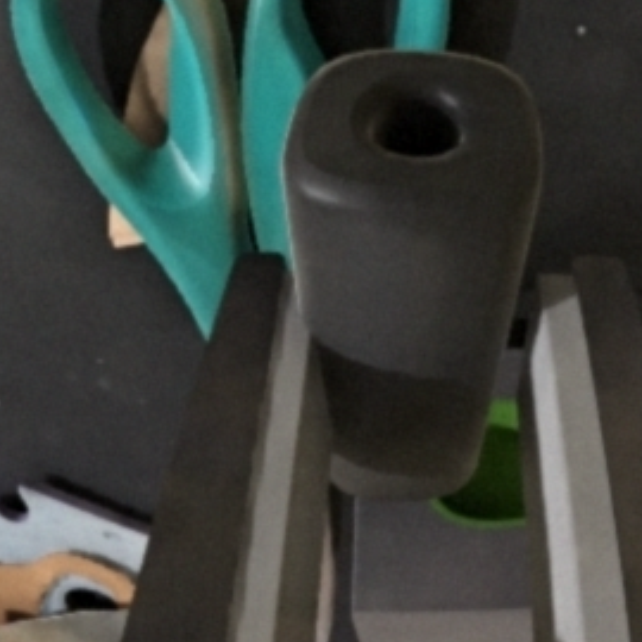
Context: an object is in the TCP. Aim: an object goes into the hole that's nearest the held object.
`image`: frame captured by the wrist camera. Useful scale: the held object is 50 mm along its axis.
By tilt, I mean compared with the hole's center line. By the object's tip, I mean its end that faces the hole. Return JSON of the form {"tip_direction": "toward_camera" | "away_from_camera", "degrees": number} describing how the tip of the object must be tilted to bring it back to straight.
{"tip_direction": "toward_camera", "degrees": 5}

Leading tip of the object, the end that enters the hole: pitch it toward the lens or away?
Toward the lens

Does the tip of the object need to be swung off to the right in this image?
Yes.

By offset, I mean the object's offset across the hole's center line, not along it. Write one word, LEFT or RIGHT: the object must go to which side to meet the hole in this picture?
RIGHT

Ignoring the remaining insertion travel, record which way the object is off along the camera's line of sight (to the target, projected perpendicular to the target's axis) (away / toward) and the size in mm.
Toward, 7 mm
